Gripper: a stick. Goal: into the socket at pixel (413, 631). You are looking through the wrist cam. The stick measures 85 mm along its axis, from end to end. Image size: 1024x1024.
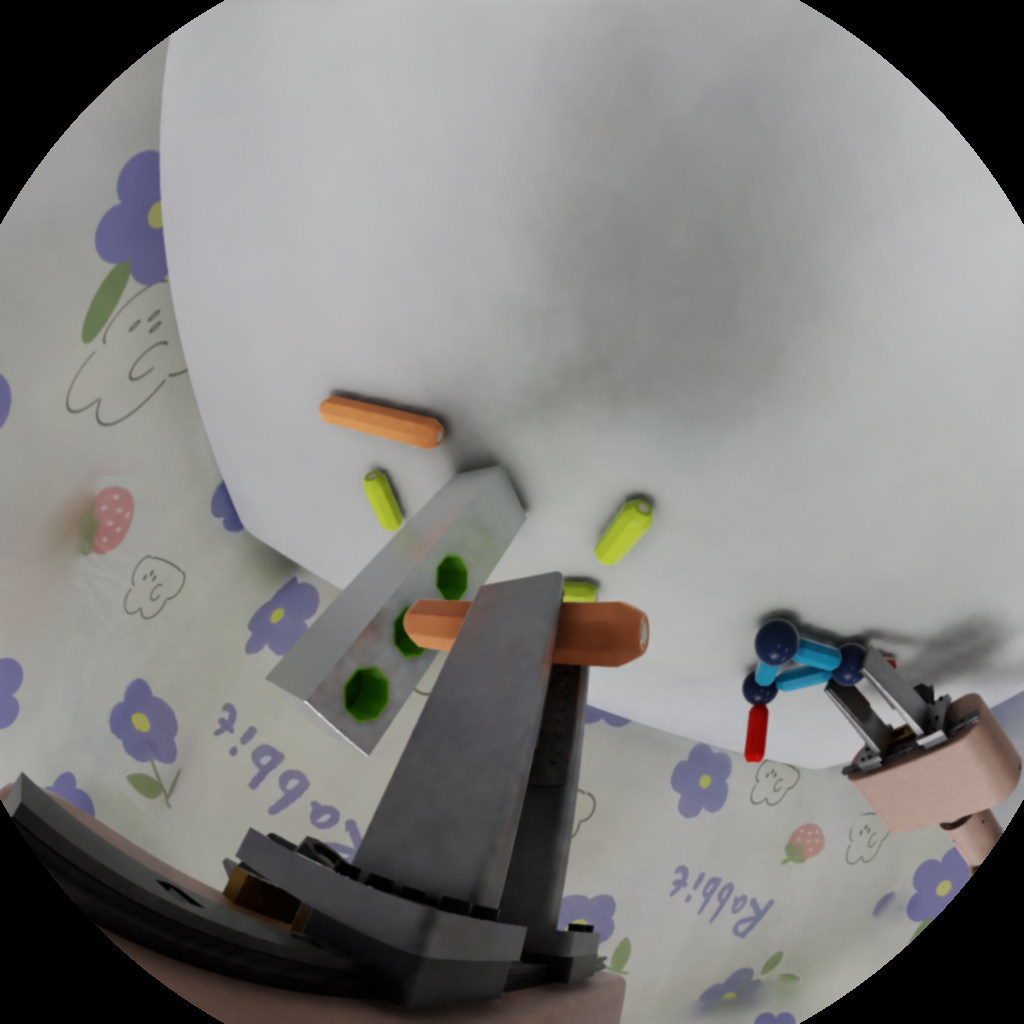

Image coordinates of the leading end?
[414, 621]
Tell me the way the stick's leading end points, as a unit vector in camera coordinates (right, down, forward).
[-0.83, 0.11, 0.55]
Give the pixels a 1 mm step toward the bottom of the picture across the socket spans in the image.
2.4
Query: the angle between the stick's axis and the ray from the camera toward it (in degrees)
43
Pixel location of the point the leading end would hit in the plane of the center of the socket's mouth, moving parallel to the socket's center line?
[390, 618]
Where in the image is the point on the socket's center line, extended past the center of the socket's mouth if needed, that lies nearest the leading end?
[437, 635]
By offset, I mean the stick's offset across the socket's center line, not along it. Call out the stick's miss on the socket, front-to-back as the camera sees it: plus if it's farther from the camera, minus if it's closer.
-13.0 mm
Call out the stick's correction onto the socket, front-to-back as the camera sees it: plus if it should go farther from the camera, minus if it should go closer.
+13.0 mm
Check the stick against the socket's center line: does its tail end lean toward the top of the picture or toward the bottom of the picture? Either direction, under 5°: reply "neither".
neither
